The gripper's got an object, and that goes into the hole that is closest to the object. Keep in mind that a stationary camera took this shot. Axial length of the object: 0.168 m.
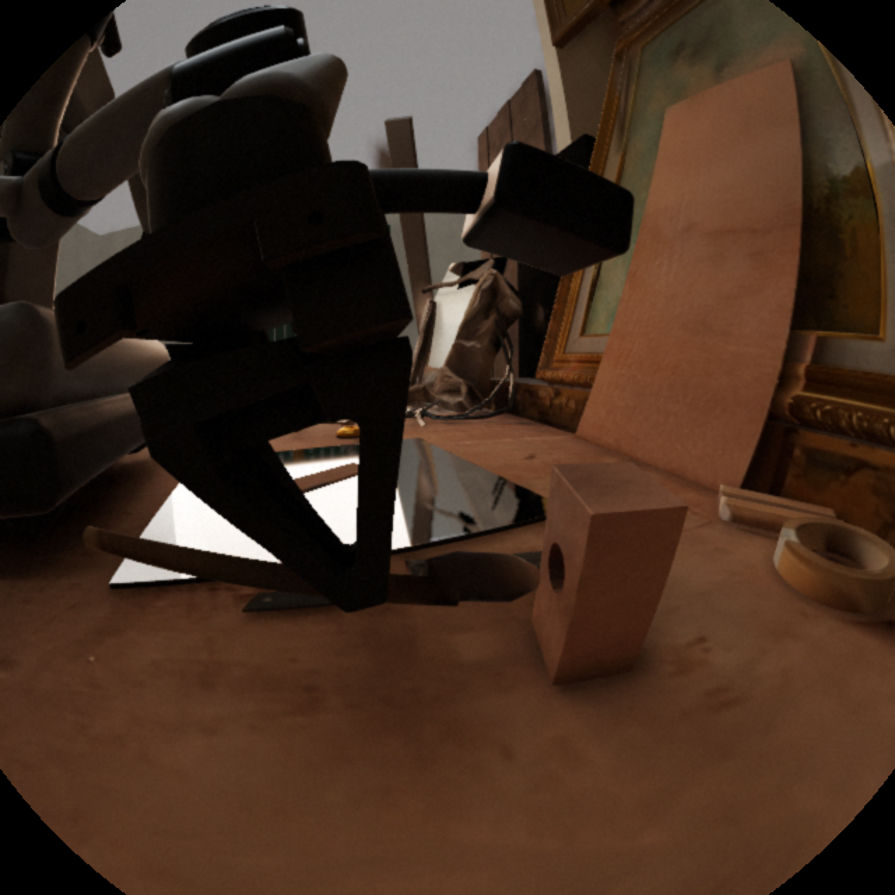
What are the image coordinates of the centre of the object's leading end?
x=534, y=578

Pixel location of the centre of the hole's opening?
x=556, y=568

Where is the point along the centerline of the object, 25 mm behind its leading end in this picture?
x=470, y=577

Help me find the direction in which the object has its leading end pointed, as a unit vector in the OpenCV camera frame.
[0.97, 0.12, 0.22]

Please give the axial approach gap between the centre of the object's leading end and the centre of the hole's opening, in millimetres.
8

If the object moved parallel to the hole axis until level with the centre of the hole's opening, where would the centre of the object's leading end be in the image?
x=555, y=576

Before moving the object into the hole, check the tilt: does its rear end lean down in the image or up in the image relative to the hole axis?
up

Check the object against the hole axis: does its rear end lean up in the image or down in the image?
up

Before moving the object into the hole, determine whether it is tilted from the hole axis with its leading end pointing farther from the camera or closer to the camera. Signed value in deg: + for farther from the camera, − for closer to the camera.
13

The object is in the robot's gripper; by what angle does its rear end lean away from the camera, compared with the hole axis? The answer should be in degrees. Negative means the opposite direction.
-13

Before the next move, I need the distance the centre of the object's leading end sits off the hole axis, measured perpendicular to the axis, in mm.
3
